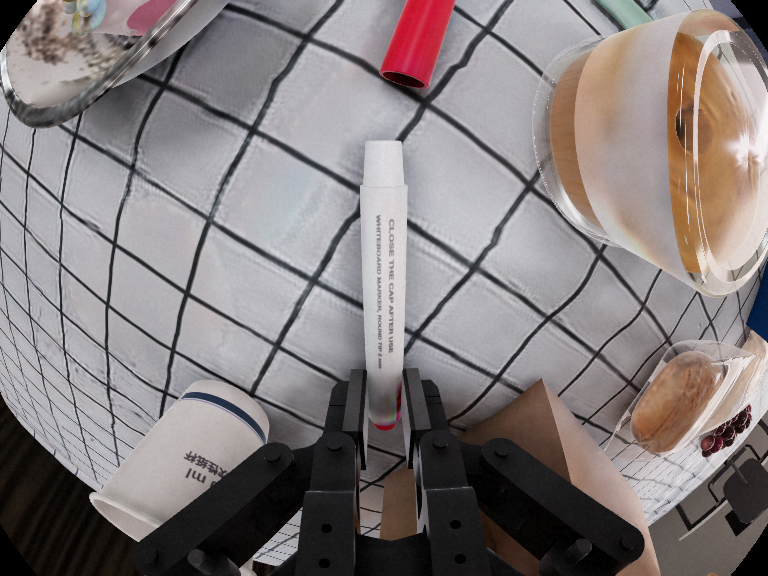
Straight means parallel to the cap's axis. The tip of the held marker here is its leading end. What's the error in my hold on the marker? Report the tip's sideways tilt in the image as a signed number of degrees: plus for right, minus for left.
-17°
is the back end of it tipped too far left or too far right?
right
